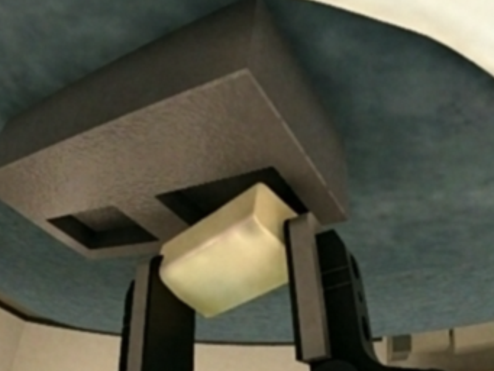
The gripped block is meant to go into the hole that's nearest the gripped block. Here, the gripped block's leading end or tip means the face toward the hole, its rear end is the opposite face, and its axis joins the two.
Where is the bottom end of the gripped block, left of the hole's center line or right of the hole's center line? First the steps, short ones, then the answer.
Leading end at (236, 237), hole at (231, 205)
Gap along the axis ≈ 11.3 mm
Pushed straight in, it lands at (240, 205)
Its miss has a component of 8.9 px right
Scale that way ≈ 3.14 px/mm
Offset = 8.9 / 3.14 = 2.8 mm
Final answer: right

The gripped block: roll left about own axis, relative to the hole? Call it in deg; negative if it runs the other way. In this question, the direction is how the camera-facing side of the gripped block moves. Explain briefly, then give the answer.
Across its leading end, its midline runs from (207, 213) to (263, 258)
Matched to the hole, that would run from (216, 209) to (254, 261)
So it's rolled about 16° left
Final answer: 16

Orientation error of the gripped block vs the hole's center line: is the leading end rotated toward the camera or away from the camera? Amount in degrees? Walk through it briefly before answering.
If it were straight, the gripped block would be seen about 63° from end-on
It's seen about 46° from end-on
Its rear end leans 63 - 46 = 17° toward the camera, so its leading end points away from the camera
Final answer: 17° away

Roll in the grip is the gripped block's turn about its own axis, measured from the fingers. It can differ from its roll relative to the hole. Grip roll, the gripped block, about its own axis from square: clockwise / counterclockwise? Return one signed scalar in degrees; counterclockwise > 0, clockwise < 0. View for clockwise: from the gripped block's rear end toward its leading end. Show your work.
Across its leading end, its midline runs from (207, 213) to (263, 258)
Square in the fingers, that would run from (216, 209) to (254, 261)
So it's rolled about 16° counterclockwise
Final answer: 16

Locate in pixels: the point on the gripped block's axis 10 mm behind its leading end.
(232, 261)

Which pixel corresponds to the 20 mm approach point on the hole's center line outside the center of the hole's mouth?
(223, 262)

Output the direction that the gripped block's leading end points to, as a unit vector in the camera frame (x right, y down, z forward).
[0.15, -0.50, 0.85]

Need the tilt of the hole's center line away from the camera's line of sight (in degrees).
59

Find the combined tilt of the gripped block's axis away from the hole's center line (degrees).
18
